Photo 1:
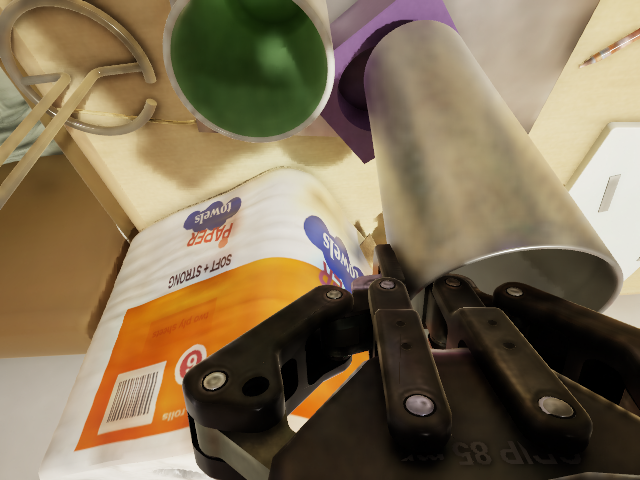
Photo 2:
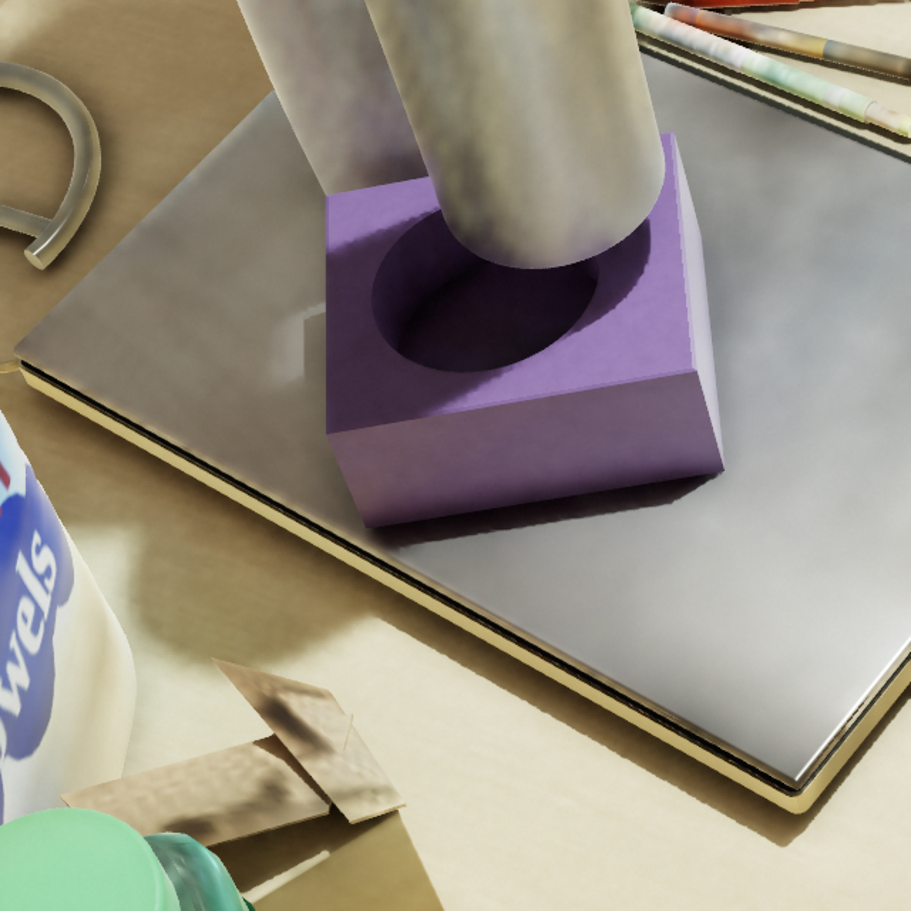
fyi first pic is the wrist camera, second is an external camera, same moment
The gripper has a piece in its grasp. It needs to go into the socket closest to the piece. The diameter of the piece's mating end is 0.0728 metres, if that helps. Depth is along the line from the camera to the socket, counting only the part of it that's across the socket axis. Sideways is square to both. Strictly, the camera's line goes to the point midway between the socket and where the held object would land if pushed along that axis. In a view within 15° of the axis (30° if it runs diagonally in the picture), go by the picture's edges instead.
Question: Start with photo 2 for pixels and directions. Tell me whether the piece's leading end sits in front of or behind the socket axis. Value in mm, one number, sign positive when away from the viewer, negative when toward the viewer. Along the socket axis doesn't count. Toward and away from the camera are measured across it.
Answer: 6.2
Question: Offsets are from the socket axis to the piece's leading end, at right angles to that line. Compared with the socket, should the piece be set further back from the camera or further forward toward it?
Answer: Further forward
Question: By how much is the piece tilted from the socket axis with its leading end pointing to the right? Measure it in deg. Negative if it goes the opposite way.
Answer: 0
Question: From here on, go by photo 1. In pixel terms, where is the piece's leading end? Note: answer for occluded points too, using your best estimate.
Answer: (414, 74)
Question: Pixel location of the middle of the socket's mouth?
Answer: (383, 91)
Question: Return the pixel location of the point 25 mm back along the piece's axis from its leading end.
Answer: (420, 91)
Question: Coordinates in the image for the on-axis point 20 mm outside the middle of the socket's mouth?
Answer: (387, 105)
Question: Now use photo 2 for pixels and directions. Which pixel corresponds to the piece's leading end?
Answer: (553, 186)
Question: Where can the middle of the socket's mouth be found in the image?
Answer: (484, 281)
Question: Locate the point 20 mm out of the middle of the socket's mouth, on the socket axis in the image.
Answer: (470, 240)
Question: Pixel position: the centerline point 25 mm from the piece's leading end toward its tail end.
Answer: (537, 131)
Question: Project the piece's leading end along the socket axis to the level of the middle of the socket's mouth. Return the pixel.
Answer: (569, 238)
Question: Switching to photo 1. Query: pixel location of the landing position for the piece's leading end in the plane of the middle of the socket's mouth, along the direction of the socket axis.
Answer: (408, 57)
